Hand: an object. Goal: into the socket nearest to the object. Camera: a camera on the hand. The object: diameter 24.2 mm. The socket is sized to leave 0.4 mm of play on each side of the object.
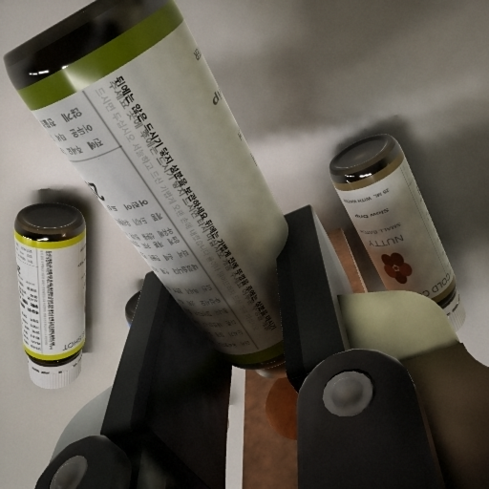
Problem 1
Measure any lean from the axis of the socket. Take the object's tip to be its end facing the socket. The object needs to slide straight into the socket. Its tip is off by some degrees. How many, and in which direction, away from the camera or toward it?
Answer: 6.8 degrees, away from the camera.
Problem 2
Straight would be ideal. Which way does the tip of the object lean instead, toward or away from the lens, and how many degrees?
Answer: Away from the lens, 6.8°
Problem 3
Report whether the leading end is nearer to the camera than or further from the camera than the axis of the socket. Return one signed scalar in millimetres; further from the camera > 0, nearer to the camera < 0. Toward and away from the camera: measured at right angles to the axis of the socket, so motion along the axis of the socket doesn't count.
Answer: -7.6
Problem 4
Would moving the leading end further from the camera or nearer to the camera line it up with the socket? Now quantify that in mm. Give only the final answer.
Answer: further, 7.6 mm
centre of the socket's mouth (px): [311, 395]
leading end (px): [284, 345]
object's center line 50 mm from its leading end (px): [157, 143]
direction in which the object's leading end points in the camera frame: [0.43, 0.73, 0.53]
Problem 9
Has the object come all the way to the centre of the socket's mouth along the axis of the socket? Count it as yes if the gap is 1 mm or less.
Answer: no
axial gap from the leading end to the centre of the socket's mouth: 23.5 mm
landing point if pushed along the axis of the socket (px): [323, 416]
